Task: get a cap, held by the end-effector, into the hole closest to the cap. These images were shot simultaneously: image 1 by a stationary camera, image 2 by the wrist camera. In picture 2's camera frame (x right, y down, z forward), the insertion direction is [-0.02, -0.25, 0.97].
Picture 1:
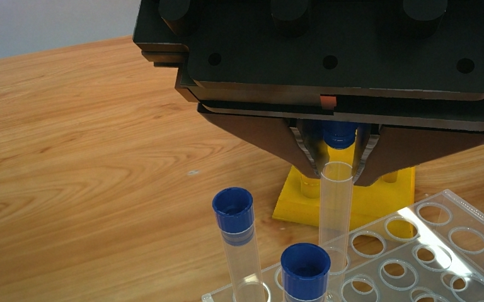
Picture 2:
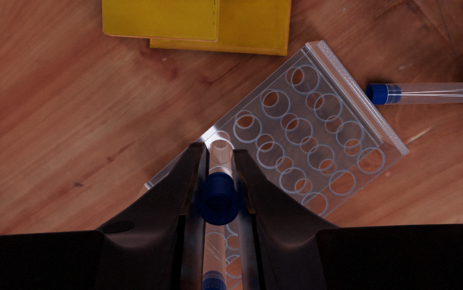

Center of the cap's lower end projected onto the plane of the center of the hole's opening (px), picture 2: (219, 172)

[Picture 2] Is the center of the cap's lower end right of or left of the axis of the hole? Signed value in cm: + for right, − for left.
-0.03

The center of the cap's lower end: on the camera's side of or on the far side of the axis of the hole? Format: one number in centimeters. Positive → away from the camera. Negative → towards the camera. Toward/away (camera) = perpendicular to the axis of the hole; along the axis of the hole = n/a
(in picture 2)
-0.31

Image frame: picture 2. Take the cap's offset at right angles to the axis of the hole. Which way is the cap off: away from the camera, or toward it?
toward
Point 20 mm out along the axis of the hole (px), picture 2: (219, 199)
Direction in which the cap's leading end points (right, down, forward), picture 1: [0.14, 0.69, 0.71]
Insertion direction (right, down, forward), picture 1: [0.09, 0.82, 0.57]

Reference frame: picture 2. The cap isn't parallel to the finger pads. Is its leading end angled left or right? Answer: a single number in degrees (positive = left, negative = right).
-0.1
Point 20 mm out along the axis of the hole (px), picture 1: (339, 124)
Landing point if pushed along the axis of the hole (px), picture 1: (337, 166)
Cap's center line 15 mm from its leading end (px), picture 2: (218, 206)
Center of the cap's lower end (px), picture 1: (339, 140)
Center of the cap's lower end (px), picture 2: (218, 182)

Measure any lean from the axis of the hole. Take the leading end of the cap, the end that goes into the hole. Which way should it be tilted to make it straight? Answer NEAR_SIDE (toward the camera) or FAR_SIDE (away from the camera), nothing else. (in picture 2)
FAR_SIDE

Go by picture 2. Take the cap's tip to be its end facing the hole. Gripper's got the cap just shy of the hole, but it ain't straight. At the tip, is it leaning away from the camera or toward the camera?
Toward
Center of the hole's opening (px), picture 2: (219, 180)
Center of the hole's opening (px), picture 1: (337, 171)

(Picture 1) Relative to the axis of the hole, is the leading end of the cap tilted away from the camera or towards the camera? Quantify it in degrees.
Away, 11.6 deg
